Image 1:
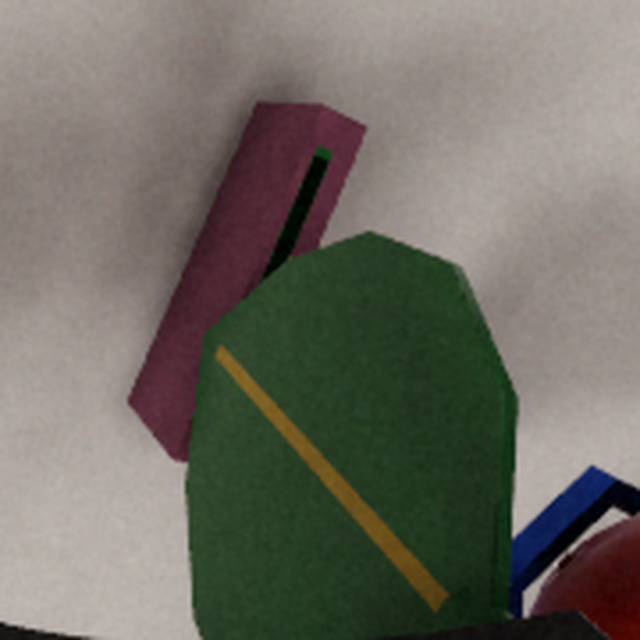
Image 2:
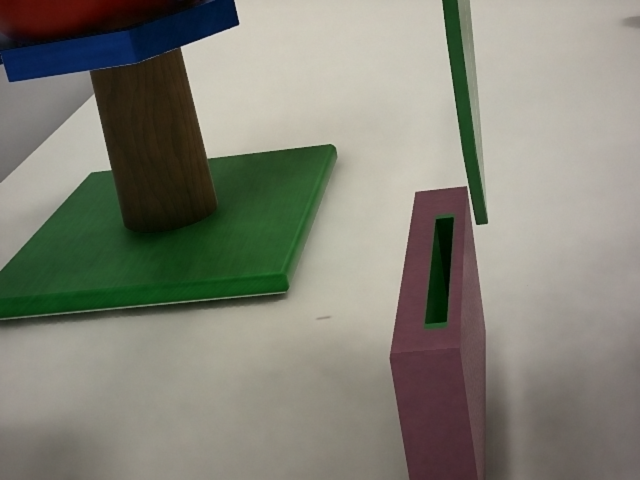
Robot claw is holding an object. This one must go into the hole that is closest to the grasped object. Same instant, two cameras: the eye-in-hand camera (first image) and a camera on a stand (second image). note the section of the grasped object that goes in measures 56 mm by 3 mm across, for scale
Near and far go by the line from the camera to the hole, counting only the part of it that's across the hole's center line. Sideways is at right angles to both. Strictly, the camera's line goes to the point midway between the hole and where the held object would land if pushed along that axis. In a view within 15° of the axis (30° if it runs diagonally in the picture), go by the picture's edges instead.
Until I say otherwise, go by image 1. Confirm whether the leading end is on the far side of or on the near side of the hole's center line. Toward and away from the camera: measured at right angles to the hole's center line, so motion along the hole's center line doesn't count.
Near side

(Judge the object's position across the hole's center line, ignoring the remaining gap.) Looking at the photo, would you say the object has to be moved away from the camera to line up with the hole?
Yes

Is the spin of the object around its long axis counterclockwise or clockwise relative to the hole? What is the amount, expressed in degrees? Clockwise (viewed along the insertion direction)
0°

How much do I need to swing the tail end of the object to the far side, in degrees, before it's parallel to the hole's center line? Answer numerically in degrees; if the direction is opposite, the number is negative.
0

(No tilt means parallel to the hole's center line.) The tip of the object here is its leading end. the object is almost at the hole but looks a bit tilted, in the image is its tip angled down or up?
its tip is angled up.

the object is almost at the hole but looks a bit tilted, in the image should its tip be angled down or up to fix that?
its tip should be angled down.

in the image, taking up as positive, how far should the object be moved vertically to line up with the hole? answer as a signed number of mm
+22 mm
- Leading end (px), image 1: (208, 335)
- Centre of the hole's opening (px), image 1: (276, 266)
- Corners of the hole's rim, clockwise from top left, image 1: (314, 154), (329, 161), (237, 380), (221, 374)
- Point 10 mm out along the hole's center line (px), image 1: (293, 273)
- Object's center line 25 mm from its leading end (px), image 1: (242, 373)
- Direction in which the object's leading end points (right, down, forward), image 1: [-0.39, -0.13, 0.91]
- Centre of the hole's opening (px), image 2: (440, 265)
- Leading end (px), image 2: (482, 224)
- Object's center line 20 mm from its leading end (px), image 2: (473, 144)
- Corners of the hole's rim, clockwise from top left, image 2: (435, 218), (453, 217), (446, 322), (424, 324)
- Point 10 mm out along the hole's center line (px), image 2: (435, 225)
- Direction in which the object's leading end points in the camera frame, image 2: [0.14, 0.94, 0.30]
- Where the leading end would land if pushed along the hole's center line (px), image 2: (482, 225)
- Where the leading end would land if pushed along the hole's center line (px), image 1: (208, 335)

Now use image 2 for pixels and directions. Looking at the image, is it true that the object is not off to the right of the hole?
No
